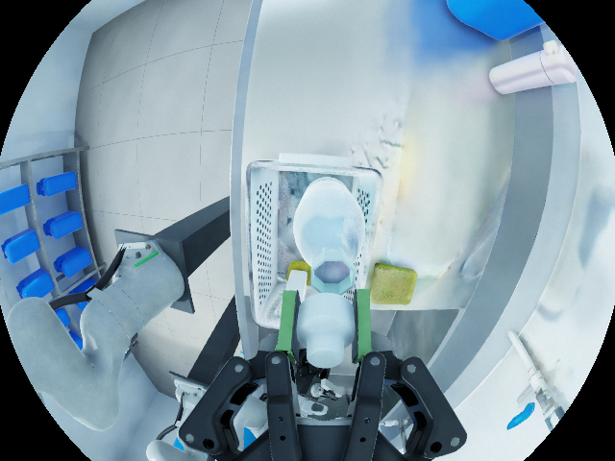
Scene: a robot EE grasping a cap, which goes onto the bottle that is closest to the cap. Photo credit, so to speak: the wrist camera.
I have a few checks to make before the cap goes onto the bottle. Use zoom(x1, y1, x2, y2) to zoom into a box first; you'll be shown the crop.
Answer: zoom(250, 200, 420, 370)
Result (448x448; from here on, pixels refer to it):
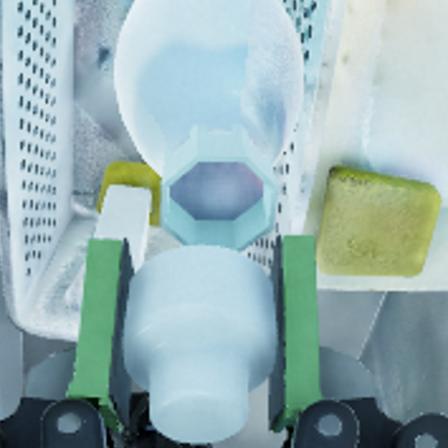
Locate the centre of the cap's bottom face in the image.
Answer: (200, 297)
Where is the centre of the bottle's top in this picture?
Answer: (218, 208)
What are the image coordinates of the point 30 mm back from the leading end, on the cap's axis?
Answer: (199, 398)
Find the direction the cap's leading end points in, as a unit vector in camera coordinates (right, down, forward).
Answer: [0.07, -0.38, 0.92]
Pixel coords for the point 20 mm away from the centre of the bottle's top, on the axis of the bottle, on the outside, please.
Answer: (222, 259)
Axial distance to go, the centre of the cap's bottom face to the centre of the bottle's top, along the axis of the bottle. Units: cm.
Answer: 1.01 cm
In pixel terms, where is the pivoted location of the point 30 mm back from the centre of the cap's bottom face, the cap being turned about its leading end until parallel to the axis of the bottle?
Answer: (200, 393)
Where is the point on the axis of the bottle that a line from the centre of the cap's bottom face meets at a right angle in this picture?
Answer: (220, 232)
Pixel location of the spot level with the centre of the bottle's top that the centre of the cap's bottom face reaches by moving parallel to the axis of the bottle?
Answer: (200, 271)
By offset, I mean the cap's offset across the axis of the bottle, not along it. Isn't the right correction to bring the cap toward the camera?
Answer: Yes
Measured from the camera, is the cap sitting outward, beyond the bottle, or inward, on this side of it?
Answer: Outward
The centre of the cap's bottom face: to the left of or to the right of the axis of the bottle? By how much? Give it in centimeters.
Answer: left, 0.49 cm
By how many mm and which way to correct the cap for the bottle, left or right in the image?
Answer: 4.9 mm right
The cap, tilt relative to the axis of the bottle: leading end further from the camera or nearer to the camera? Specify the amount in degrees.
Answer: nearer, 3°
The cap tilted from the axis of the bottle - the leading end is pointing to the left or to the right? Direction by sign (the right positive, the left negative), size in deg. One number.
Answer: 0
